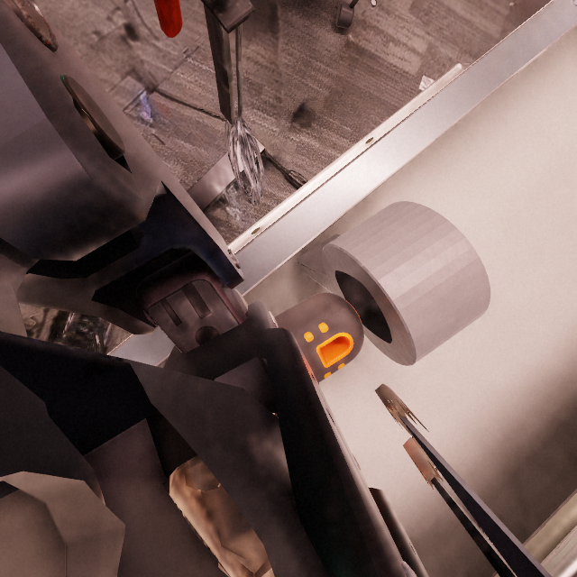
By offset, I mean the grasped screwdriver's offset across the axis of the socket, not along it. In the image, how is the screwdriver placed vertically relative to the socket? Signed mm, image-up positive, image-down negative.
-0.7 mm

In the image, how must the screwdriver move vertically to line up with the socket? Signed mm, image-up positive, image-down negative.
+0.7 mm

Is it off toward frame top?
No

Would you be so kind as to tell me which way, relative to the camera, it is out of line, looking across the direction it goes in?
Away from the camera

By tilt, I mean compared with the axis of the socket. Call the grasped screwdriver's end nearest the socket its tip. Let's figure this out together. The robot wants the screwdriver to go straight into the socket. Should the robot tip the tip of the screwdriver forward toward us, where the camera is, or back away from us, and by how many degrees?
Forward toward us, 7 degrees.

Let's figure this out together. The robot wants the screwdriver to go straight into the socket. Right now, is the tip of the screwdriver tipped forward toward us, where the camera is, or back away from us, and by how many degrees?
Back away from us, 7 degrees.
